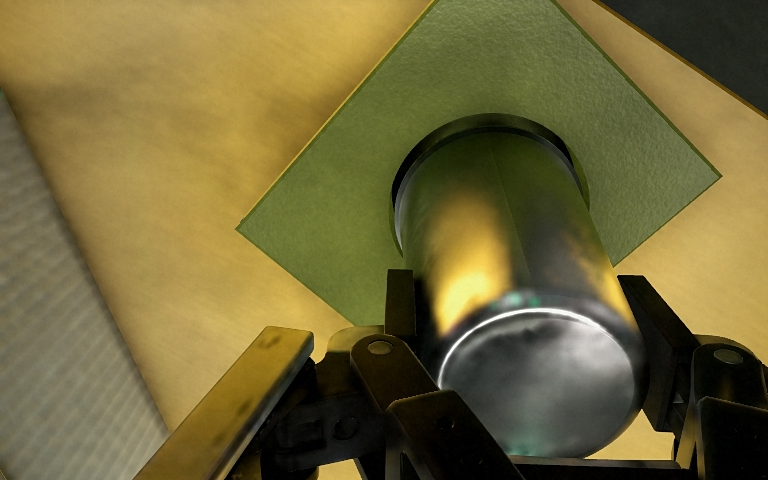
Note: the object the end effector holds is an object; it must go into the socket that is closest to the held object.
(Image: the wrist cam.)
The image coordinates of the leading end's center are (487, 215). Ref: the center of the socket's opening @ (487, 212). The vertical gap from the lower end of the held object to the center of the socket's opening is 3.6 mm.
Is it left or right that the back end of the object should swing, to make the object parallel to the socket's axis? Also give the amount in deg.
0 degrees
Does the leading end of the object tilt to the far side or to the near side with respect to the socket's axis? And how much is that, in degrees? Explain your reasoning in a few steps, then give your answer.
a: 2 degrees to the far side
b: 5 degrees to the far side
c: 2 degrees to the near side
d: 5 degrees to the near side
If it were straight, the object would be seen about 21° from end-on
It's seen about 26° from end-on
Its back end leans 26 - 21 = 5° to the far side, so its leading end points to the near side
Answer: d
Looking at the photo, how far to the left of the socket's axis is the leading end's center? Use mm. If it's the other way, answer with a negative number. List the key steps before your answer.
Leading end at (487, 215), socket at (487, 212)
Gap along the axis ≈ 3.6 mm
Pushed straight in, it lands at (487, 212)
Its miss has a component of 0.6 px left
Scale that way ≈ 2.87 px/mm
Offset = 0.6 / 2.87 = 0.2 mm
Answer: 0.2
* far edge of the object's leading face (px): (507, 292)
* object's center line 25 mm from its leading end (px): (497, 249)
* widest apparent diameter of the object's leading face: 190 px
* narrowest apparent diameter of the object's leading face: 168 px
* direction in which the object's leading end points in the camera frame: [0.03, -0.46, 0.89]
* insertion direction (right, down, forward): [0.06, -0.38, 0.92]
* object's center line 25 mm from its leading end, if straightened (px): (495, 243)
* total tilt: 5 degrees
